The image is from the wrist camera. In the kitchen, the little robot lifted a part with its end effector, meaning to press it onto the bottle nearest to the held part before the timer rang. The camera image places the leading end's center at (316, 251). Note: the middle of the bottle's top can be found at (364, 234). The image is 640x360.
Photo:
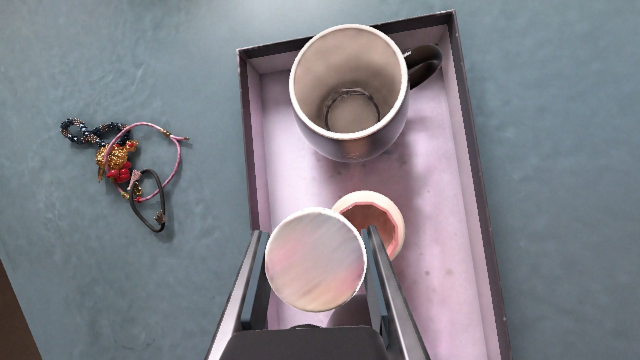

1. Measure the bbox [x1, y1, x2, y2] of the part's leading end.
[272, 207, 360, 296]

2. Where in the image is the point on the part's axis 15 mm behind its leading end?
(315, 258)

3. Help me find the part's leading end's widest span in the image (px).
90 px

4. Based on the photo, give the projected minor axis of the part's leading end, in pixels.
88 px

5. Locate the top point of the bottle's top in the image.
(364, 201)

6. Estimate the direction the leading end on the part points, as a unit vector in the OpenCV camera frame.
[0.00, 0.05, 1.00]

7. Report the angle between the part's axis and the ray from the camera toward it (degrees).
11 deg

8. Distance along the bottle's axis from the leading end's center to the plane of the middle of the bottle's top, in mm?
Hard to tell when looking along the axis: probably 18 to 34 mm. A look from the side would help.

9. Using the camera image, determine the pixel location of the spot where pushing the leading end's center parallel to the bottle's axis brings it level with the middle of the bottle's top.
(322, 244)

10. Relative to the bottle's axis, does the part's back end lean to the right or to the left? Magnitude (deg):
Right, 9 deg

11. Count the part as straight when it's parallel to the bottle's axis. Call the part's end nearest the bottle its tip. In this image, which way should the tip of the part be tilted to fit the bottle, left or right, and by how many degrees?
Right, 9 degrees

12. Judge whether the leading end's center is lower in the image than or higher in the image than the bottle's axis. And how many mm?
Lower, 6 mm
